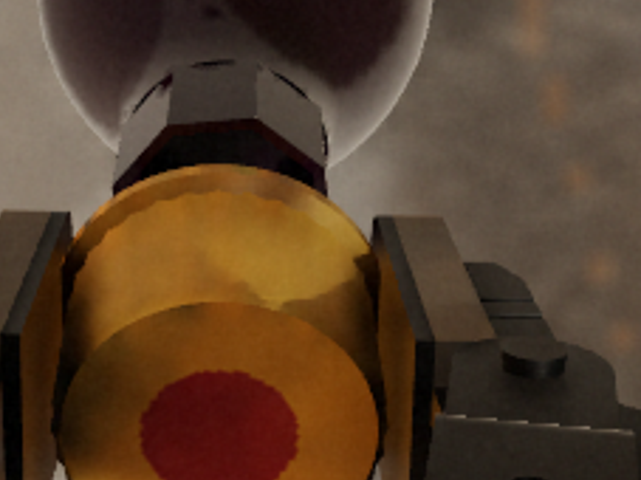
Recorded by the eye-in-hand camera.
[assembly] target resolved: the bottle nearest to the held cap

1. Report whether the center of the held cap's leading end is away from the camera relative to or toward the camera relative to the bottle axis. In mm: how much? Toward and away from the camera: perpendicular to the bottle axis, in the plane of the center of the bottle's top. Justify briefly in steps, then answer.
Leading end at (220, 311), bottle at (222, 216)
Gap along the axis ≈ 25.9 mm
Pushed straight on, it lands at (226, 187)
Its miss has a component of 28.4 px toward the camera
Scale that way ≈ 7.68 px/mm
Offset = 28.4 / 7.68 = 3.7 mm
Answer: Toward, 3.7 mm
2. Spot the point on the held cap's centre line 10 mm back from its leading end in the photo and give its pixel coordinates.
(219, 369)
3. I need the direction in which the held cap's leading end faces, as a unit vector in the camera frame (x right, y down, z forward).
[0.01, -0.45, 0.89]
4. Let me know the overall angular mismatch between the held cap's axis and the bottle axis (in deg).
2°
